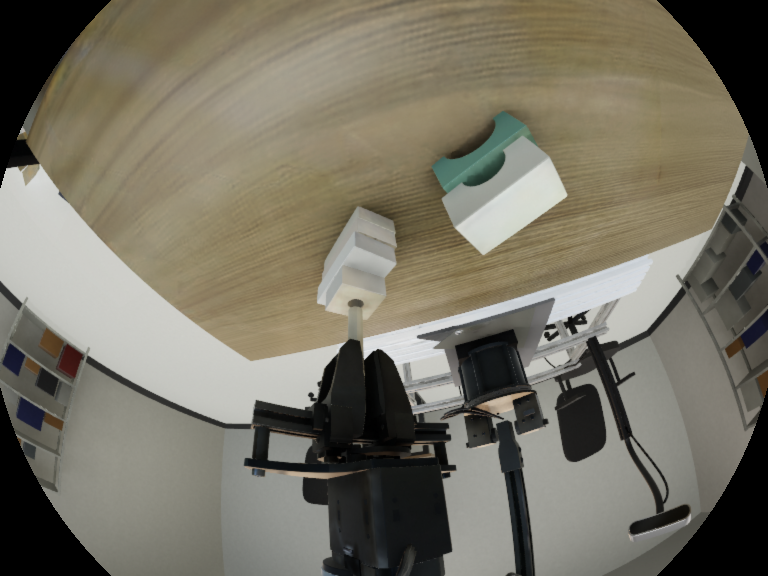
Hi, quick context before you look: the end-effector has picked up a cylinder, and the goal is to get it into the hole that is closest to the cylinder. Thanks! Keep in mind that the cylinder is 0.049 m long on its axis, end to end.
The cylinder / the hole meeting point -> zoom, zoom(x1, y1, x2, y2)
zoom(320, 280, 420, 380)
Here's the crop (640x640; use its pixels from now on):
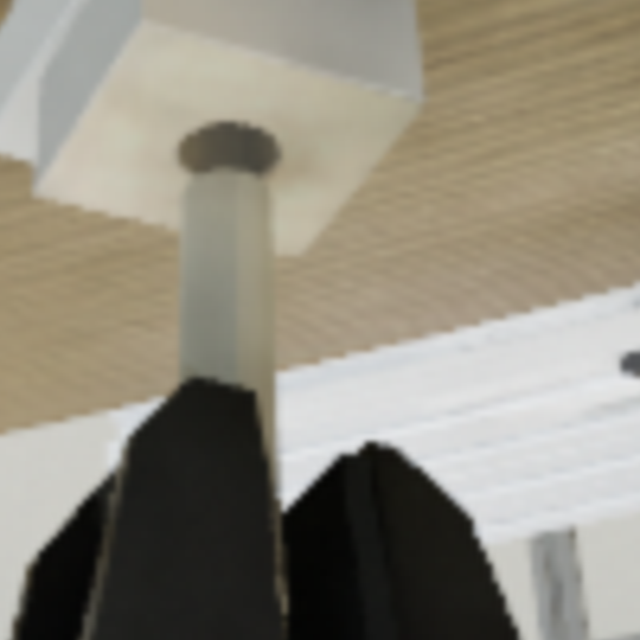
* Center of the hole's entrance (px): (228, 154)
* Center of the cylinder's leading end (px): (226, 197)
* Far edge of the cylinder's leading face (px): (227, 225)
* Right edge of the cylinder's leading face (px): (271, 197)
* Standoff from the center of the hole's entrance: 4 mm
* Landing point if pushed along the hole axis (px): (225, 165)
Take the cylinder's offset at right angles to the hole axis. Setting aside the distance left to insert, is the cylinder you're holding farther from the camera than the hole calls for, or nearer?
Farther
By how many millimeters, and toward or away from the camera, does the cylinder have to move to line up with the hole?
2 mm toward the camera.
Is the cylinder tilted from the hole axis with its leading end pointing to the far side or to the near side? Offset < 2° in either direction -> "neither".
Far side
